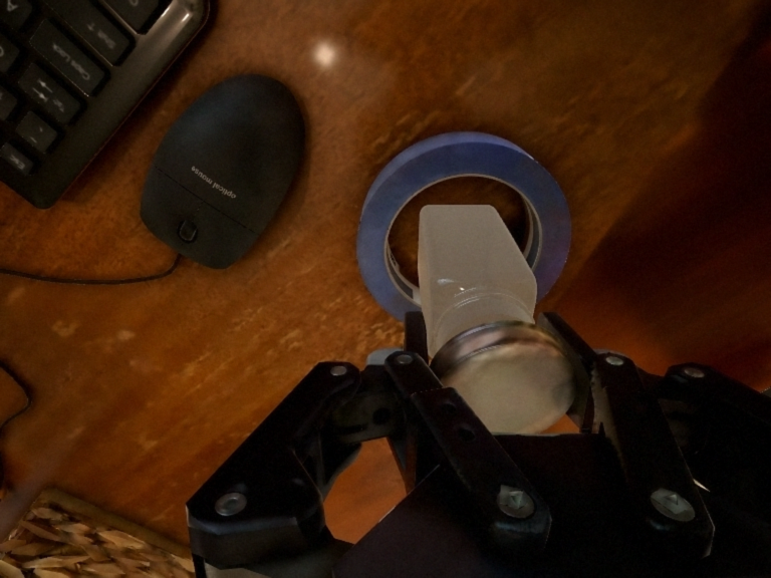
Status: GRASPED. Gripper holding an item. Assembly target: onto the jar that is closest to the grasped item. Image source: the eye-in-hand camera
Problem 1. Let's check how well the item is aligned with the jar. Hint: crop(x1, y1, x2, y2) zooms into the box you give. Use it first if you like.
crop(400, 210, 650, 460)
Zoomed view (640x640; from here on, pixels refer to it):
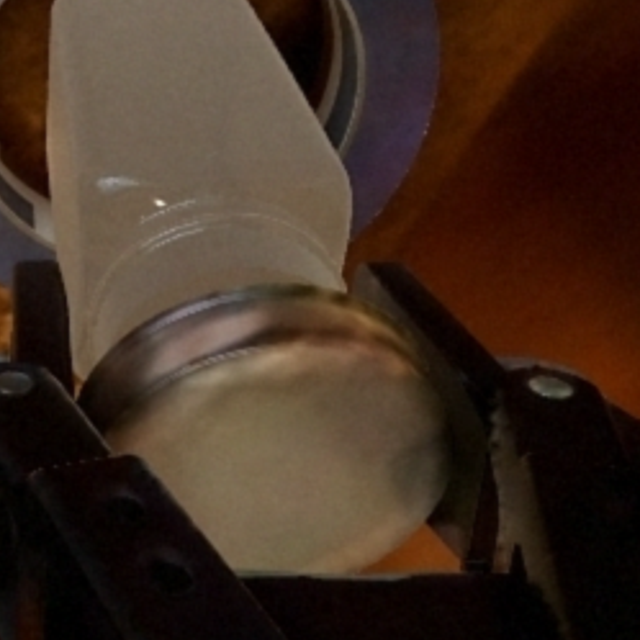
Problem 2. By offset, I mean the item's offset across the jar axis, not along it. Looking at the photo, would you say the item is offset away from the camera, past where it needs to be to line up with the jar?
No
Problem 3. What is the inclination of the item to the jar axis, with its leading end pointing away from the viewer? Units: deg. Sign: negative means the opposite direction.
-4
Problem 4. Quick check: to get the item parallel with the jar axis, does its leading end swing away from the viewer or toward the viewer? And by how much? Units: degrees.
Away, 4°
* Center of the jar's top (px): (230, 374)
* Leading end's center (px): (247, 421)
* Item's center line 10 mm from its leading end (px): (266, 481)
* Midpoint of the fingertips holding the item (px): (202, 314)
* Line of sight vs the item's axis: 47°
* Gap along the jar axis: 15.6 mm
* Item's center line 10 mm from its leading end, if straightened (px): (264, 477)
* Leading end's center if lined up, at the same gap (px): (252, 452)
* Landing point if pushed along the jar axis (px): (225, 345)
